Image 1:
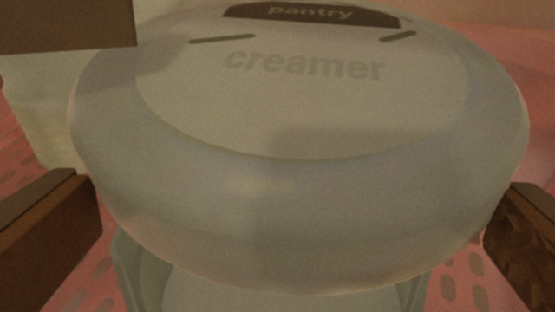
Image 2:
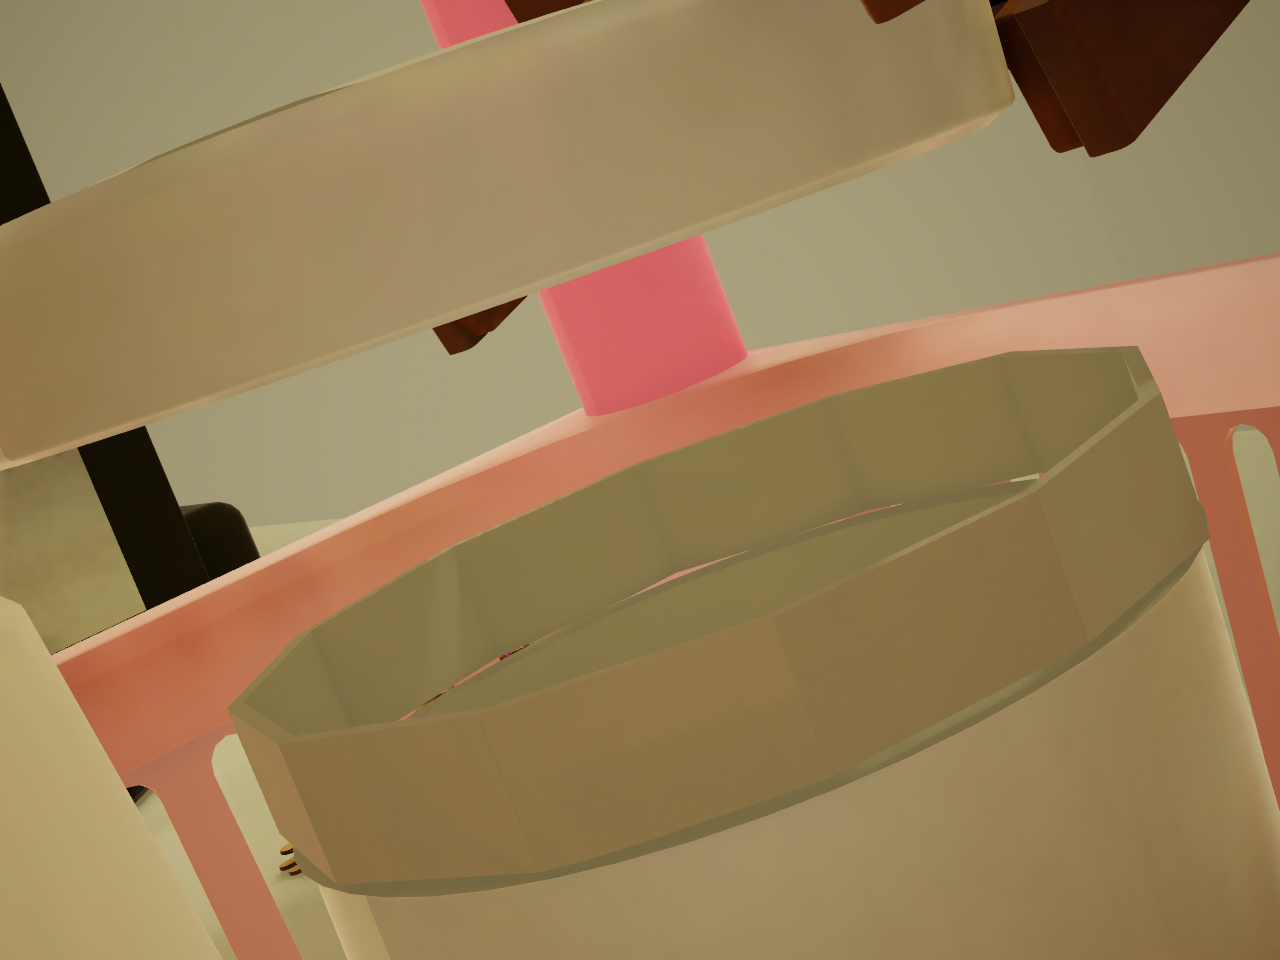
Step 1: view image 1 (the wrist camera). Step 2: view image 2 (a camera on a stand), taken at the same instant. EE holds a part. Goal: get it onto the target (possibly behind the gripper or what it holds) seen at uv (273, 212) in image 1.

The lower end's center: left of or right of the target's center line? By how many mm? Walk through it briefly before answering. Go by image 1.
Lower end at (295, 123), target at (273, 212)
Gap along the axis ≈ 23.5 mm
Pushed straight on, it lands at (293, 195)
Its miss has a component of 19.5 px right
Scale that way ≈ 3.74 px/mm
Offset = 19.5 / 3.74 = 5.2 mm
So: 5.2 mm right
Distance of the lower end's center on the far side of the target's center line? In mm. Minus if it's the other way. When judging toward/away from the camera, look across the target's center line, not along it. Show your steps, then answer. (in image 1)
Image 1: lower end at (295, 123), target at (273, 212)
Image 2: lower end at (493, 297), target at (687, 524)
Let g be the gap along the axis, d the offset away from image 1's camera, and s the offset to the right in image 1
s ≈ 5.2 mm
In image 1 it looks 20.7 mm out along the axis: 0.69 g + 0.73 d - 0.03 s = 20.7
In image 2 it looks 22.9 mm out along the axis: 0.98 g - 0.14 d + 0.13 s = 22.9
Solving: g = 23.6 mm, d = 6.3 mm
So: 6.3
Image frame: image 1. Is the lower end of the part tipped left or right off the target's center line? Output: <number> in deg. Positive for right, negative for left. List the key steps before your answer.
Lower end at (295, 123)
10 mm back along its center line: (296, 86)
If it were straight, that would be at (296, 85)
The difference has a component of 0.5 px right
At about 4.57 px/mm, that's 0.5 / 4.57 = 0.1 mm
Its upper end leans asin(0.1 / 10) = 1° that way, so its lower end points left
So: -1
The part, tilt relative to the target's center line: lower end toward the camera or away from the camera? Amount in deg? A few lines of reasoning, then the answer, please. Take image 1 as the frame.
If it were straight, the part would be seen about 57° from end-on
It's seen about 54° from end-on
Its upper end leans 57 - 54 = 3° toward the camera, so its lower end points away from the camera
So: 3° away
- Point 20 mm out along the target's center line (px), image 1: (272, 151)
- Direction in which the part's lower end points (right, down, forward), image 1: [0.00, 0.75, 0.66]
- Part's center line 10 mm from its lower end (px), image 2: (451, 180)
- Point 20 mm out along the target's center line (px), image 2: (602, 300)
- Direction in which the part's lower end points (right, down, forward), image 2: [0.33, 0.94, 0.12]
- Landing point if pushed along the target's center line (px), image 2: (596, 562)
